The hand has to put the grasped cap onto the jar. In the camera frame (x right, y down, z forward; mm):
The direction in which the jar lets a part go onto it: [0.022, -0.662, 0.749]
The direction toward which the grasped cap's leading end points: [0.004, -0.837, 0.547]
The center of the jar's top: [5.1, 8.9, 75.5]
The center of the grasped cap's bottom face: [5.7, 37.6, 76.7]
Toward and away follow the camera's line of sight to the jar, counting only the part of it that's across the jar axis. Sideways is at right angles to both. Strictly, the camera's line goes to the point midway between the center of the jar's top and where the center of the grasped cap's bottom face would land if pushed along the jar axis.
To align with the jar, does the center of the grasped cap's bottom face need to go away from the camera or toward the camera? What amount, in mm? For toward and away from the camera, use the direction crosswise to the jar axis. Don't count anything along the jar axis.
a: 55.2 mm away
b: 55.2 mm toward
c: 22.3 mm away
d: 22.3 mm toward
d
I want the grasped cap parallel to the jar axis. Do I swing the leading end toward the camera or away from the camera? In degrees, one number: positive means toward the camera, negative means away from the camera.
-15
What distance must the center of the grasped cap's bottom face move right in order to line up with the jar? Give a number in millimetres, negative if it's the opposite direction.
+0.5
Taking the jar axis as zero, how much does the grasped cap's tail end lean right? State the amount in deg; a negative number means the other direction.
0
